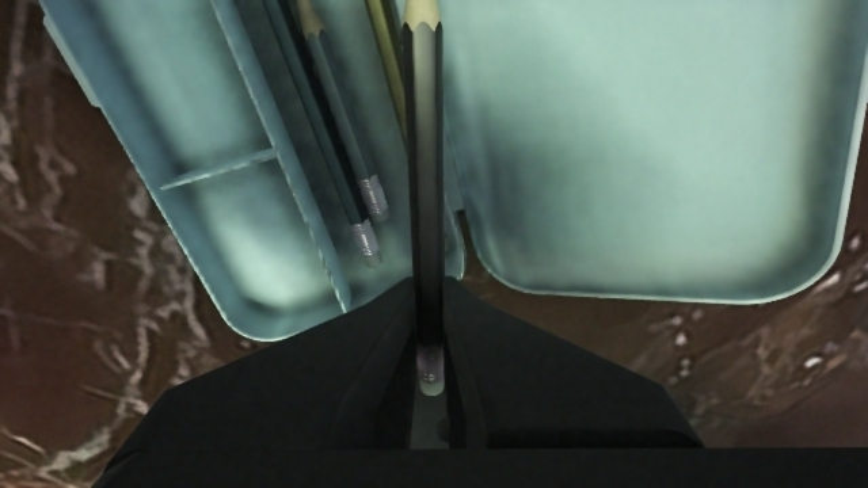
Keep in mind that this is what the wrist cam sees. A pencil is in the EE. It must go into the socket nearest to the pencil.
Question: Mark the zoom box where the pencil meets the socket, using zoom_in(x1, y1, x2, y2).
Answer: zoom_in(310, 250, 540, 480)
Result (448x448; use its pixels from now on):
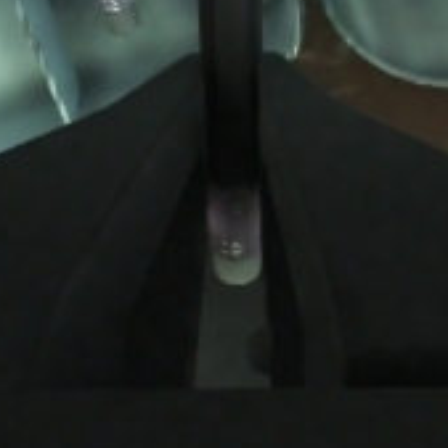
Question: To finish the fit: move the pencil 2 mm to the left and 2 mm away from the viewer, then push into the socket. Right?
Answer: Not yet. That move goes the wrong way. Tilt the pencil's tail end 11° to the left and 3° away from the viewer, pivoting on its leading end. Move the pencil 2 mm to the right and 2 mm away from the viewer. Then push it straight in.
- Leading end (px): (237, 270)
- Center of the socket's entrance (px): (276, 347)
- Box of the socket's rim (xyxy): [244, 320, 308, 375]
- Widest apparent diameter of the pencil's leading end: 47 px
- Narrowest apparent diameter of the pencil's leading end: 35 px
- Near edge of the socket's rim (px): (284, 373)
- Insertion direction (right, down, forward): [0.22, 0.88, 0.43]
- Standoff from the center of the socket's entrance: 20 mm
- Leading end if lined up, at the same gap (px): (249, 255)
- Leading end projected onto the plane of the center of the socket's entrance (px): (266, 361)
